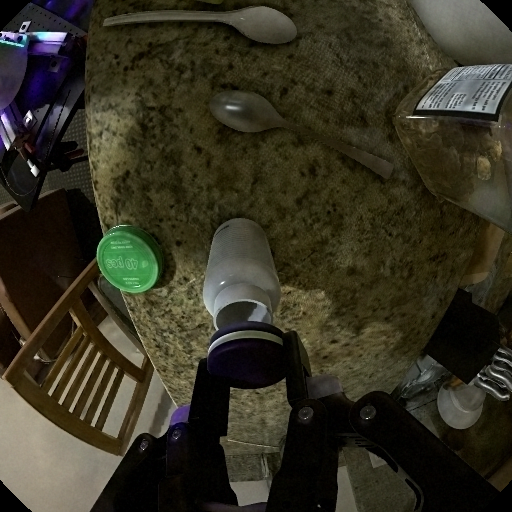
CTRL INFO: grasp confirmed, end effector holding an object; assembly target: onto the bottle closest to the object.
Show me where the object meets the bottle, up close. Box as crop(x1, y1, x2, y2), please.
crop(150, 250, 290, 390)
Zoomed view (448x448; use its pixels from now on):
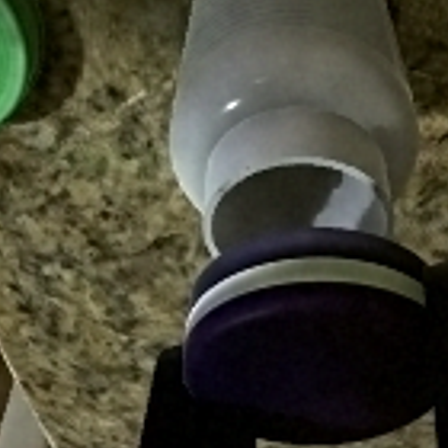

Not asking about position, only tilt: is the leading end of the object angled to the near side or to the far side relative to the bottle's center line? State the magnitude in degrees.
Near side, 1°

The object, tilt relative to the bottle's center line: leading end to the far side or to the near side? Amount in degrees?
Near side, 1°

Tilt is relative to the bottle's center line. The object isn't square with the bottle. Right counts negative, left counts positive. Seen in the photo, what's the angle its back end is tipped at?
2°

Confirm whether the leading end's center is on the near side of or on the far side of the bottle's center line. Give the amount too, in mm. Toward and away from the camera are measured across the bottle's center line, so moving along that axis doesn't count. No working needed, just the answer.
Near side, 0.4 mm

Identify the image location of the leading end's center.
[317, 312]

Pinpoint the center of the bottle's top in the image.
[298, 230]

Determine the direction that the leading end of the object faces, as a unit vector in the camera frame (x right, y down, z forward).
[-0.04, -0.49, 0.87]

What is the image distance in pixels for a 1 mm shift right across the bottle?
5.7

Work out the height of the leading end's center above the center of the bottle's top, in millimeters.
19.2 mm

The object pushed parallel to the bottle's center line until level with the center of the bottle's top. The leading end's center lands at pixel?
[311, 228]

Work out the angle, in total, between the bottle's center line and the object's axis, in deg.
2°
